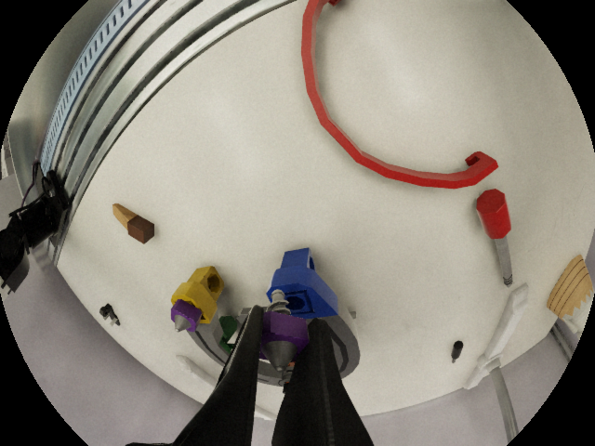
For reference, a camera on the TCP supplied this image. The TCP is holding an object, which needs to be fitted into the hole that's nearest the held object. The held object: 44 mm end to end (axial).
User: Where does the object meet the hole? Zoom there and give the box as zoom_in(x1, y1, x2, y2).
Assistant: zoom_in(200, 210, 340, 350)
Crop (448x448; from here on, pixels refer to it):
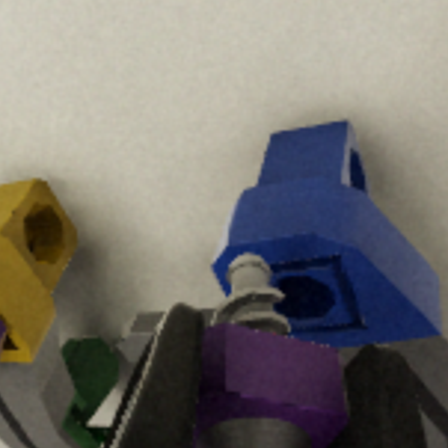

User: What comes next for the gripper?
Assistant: Swing the object's rear end 11 degrees to the left and 3 degrees away from the viewer, pivoting on its leading end. Move the object 10.0 mm to the right and 14.6 mm away from the viewer. Then push it straight in.
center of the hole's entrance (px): (300, 301)
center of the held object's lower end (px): (248, 264)
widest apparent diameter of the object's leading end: 39 px
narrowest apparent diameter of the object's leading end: 28 px
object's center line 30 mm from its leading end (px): (253, 420)
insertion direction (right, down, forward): [0.11, -0.44, 0.89]
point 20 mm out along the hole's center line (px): (285, 389)
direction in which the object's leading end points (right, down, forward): [-0.09, -0.42, 0.90]
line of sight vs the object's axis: 44 degrees

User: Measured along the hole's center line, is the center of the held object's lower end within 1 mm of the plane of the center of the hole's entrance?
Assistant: no
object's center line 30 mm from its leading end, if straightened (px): (207, 420)
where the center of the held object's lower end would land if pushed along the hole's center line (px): (256, 233)
